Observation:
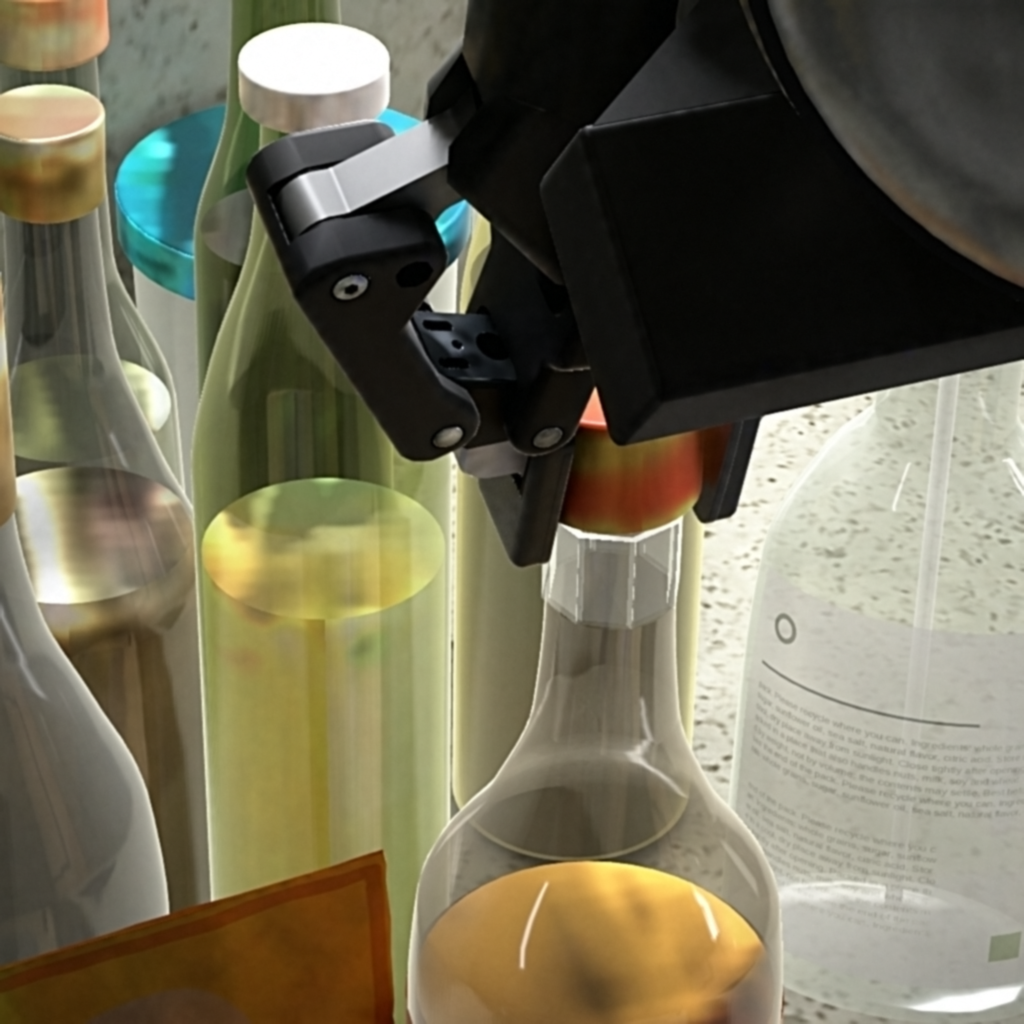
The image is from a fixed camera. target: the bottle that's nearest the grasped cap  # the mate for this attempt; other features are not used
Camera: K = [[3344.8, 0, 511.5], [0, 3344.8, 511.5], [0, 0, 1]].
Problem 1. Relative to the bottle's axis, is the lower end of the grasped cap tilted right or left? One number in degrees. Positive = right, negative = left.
2
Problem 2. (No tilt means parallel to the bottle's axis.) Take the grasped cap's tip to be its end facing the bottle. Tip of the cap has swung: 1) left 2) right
2
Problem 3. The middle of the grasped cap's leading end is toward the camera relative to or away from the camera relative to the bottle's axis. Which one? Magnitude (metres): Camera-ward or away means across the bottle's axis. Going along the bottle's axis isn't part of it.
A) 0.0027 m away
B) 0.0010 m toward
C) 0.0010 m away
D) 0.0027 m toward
D
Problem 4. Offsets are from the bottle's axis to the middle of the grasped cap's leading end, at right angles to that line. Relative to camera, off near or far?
Near
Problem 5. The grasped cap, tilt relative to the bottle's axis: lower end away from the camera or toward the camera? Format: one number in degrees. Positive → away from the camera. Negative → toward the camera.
0
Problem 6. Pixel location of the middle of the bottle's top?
[614, 501]
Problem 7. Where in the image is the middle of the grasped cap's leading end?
[614, 487]
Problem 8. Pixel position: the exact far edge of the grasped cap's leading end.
[616, 439]
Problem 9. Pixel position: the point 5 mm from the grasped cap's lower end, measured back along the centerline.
[614, 463]
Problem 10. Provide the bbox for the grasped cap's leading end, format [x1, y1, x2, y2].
[526, 439, 701, 537]
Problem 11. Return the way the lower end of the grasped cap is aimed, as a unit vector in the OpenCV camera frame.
[0.01, 0.83, 0.56]
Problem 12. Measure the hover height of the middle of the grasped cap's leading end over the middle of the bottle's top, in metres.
0.0048
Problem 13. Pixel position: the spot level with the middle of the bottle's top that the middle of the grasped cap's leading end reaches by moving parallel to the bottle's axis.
[613, 510]
